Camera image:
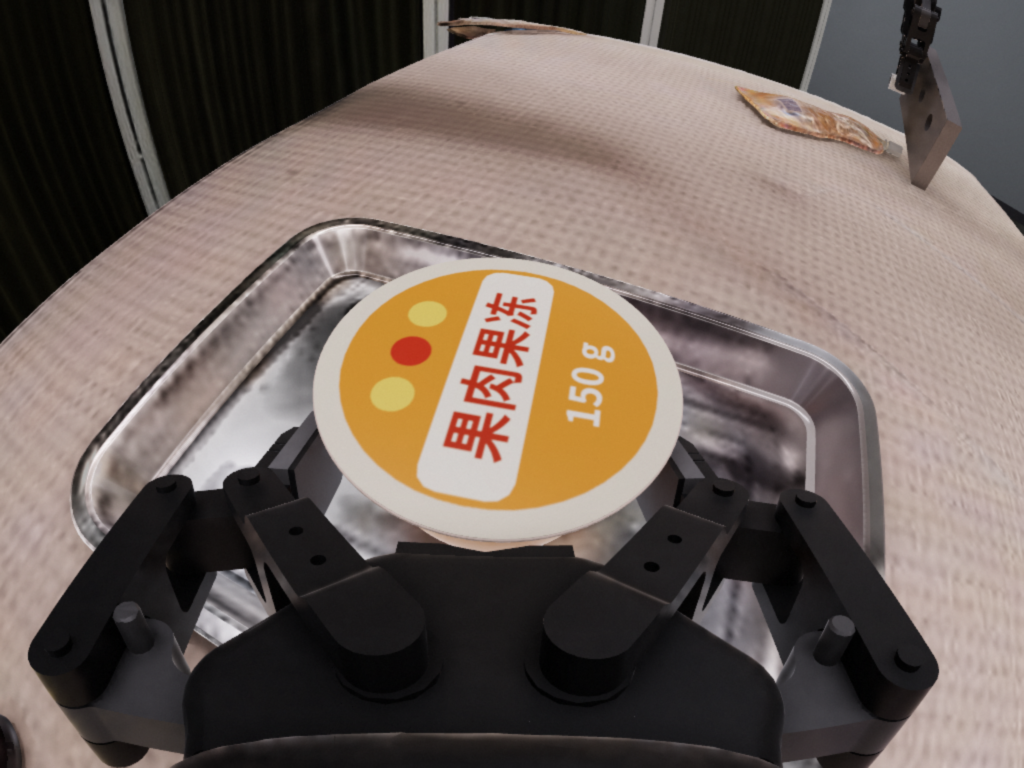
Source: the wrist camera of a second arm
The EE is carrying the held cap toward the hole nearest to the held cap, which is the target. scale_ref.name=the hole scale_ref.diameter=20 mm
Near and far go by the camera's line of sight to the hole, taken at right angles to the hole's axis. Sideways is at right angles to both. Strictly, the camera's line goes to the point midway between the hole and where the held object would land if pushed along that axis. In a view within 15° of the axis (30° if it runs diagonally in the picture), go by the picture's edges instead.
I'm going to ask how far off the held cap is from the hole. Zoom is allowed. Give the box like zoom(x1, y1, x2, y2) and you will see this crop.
zoom(870, 50, 970, 150)
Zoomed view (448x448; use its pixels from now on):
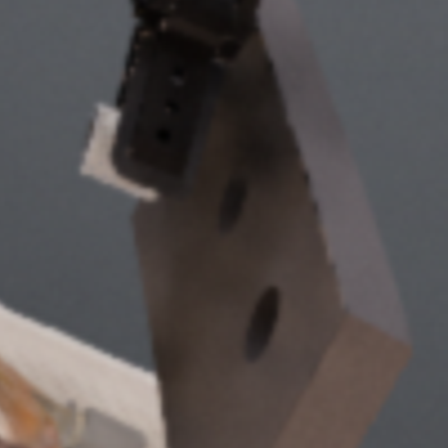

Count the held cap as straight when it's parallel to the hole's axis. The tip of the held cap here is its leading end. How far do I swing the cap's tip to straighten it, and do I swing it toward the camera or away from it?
8°, away from the camera

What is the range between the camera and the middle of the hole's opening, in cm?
66.6 cm

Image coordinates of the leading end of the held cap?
(164, 169)

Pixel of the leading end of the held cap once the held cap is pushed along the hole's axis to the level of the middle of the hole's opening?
(232, 202)

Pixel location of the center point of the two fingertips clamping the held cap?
(152, 152)

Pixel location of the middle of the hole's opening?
(232, 201)

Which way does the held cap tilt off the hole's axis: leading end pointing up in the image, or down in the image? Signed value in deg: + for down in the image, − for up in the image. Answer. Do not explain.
-2

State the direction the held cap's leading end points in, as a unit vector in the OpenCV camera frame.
[0.83, 0.41, -0.38]

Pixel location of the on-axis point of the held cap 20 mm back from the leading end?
(91, 138)
